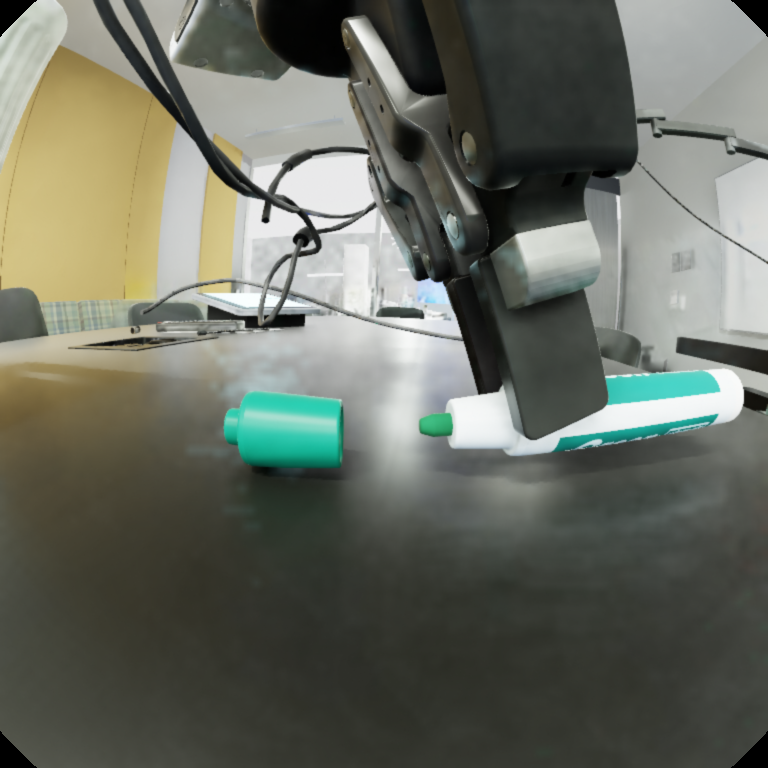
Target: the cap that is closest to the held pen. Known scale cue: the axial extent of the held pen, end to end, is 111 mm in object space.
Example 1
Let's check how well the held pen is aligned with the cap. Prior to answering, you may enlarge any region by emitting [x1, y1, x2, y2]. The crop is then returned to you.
[290, 320, 530, 560]
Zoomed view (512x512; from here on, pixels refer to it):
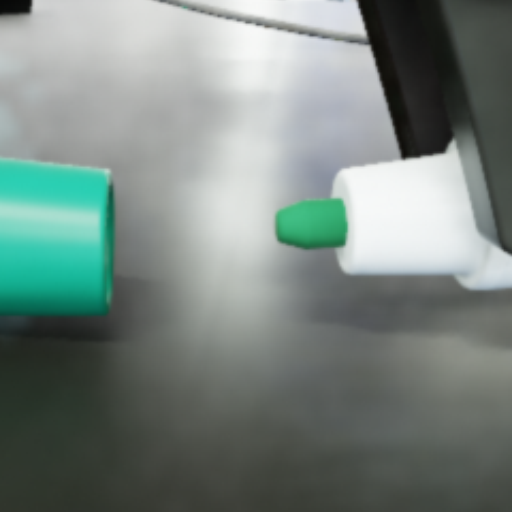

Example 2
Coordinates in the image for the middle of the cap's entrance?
[109, 242]

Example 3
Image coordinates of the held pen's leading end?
[275, 226]

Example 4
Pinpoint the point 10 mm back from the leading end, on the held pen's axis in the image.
[368, 220]

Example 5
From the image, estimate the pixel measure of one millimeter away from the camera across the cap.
0.7

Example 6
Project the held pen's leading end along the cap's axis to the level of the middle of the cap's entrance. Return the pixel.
[107, 221]

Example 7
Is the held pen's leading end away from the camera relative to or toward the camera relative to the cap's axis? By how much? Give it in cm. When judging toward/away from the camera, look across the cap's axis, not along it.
Can't tell exactly from this view: somewhere between 1.00 cm toward and 0.30 cm away. I'd look again from closer, or from another side.

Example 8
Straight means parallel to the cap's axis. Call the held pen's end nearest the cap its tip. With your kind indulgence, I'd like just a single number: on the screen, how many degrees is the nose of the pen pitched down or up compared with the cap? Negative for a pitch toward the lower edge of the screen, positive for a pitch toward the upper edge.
-5°

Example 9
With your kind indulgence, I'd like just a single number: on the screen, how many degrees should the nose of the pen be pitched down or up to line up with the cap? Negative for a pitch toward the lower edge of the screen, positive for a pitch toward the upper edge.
+5°

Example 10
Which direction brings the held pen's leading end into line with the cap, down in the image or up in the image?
Down

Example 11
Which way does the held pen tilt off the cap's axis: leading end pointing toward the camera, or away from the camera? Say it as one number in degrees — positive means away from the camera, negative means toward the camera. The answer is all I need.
0

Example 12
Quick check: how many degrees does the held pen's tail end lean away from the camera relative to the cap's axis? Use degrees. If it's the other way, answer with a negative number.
0
